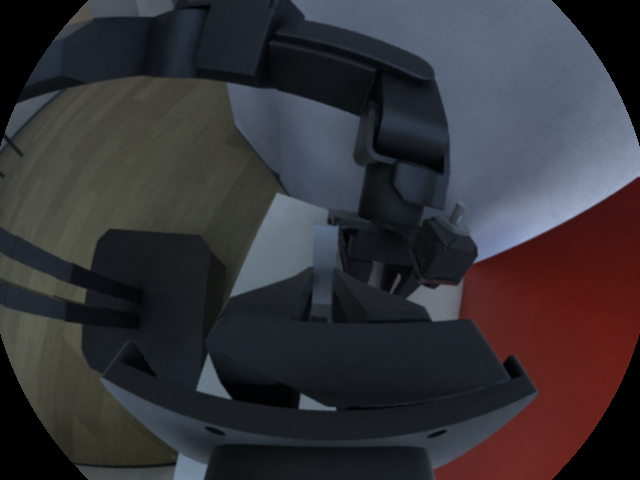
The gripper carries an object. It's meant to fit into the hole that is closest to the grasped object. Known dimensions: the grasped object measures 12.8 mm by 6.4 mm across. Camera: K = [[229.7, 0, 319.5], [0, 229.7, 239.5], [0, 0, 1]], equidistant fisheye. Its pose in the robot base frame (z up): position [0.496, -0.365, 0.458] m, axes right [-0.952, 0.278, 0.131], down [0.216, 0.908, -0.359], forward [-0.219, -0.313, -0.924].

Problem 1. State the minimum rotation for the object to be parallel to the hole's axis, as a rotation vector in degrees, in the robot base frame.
[9, -8, -6]
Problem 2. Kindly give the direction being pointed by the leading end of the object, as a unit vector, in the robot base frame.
[0.17, 0.71, -0.69]
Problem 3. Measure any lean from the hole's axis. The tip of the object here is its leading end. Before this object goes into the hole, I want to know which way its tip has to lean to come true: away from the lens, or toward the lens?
Toward the lens
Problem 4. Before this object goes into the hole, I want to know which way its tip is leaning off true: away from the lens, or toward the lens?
Away from the lens
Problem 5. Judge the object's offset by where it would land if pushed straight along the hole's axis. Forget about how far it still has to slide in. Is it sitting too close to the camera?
Yes
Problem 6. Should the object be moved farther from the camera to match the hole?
Yes
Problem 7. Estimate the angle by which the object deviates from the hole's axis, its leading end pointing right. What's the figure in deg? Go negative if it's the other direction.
5.8
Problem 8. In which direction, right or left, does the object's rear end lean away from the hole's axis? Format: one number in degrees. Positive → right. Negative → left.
-5.8
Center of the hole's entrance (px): [316, 319]
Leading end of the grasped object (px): [321, 300]
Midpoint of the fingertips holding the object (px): [322, 277]
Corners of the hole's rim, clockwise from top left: [306, 314], [326, 317], [326, 323], [305, 320]
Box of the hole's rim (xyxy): [305, 314, 326, 323]
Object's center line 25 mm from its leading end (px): [323, 266]
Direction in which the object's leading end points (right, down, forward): [-0.05, 0.92, 0.38]
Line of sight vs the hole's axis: 59.7°
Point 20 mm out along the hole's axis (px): [321, 293]
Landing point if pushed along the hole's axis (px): [316, 322]
